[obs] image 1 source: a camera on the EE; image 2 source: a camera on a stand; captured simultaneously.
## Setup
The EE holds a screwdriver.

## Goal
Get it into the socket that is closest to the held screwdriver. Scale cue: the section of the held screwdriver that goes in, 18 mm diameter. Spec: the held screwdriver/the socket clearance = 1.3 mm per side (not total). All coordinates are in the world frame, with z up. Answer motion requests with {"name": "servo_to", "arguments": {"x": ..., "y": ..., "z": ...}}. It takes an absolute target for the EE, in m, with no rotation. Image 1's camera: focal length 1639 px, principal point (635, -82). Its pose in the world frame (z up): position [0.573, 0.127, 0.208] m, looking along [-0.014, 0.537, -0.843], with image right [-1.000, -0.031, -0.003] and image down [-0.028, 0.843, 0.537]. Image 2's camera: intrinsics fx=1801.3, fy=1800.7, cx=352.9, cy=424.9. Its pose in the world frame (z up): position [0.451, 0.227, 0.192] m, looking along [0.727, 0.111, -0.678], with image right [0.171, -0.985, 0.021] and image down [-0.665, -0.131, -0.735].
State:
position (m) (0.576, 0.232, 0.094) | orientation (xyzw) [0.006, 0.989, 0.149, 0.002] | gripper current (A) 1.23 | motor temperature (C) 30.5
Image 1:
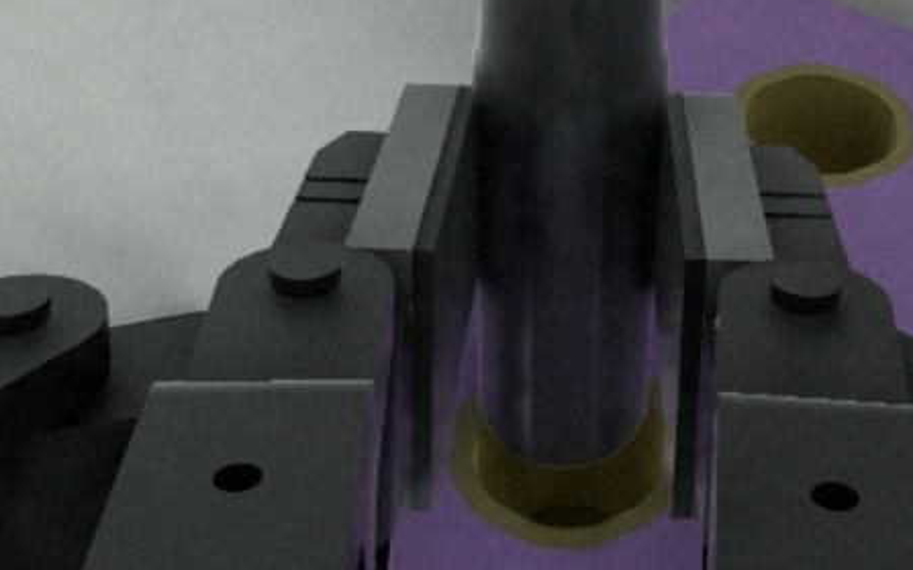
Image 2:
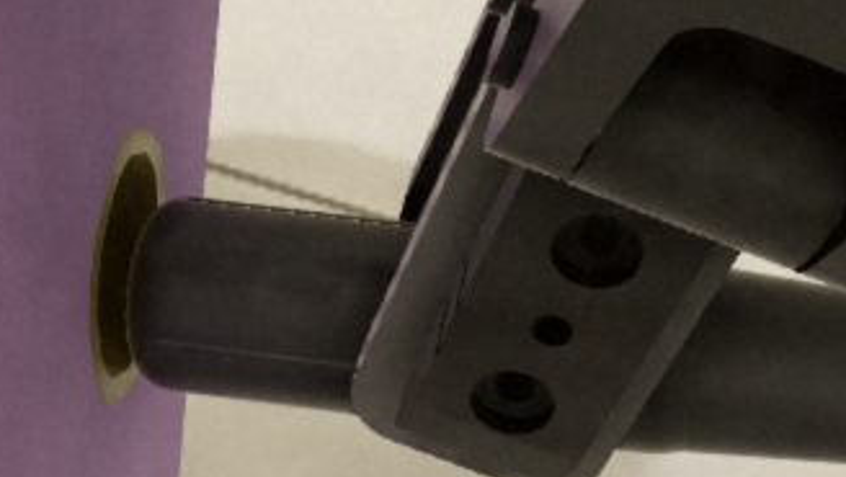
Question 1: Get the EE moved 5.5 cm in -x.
{"name": "servo_to", "arguments": {"x": 0.521, "y": 0.232, "z": 0.094}}
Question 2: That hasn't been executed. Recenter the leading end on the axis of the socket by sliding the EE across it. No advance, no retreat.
{"name": "servo_to", "arguments": {"x": 0.575, "y": 0.232, "z": 0.097}}
